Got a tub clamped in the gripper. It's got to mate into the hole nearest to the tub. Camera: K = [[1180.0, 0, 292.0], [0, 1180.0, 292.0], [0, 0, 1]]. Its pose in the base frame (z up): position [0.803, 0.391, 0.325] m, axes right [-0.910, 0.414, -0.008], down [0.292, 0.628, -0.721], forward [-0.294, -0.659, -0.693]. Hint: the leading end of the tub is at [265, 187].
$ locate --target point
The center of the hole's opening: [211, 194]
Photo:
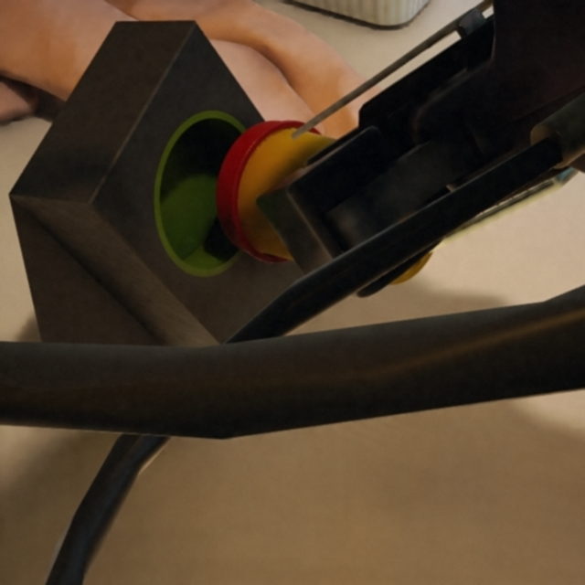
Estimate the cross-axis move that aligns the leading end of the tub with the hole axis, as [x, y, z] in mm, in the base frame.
[16.8, 7.8, 8.3]
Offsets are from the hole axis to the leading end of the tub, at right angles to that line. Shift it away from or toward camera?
Toward
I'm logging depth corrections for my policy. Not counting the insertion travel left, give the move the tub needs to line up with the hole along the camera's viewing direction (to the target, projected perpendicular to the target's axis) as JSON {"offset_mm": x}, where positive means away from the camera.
{"offset_mm": -20}
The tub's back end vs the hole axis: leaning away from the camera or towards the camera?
towards
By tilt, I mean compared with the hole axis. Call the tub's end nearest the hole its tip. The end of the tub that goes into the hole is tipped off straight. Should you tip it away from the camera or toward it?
toward
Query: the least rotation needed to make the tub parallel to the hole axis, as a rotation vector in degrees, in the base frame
[2, -3, 10]
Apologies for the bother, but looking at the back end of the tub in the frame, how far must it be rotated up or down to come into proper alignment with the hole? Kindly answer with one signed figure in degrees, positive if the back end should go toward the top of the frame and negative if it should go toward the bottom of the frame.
+6°
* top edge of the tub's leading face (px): [277, 120]
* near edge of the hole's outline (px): [159, 189]
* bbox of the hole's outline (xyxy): [159, 118, 257, 269]
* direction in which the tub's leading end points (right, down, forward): [-0.69, -0.23, 0.68]
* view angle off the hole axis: 50°
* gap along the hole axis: 5 mm
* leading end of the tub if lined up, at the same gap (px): [223, 195]
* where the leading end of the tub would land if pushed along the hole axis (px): [253, 186]
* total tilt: 10°
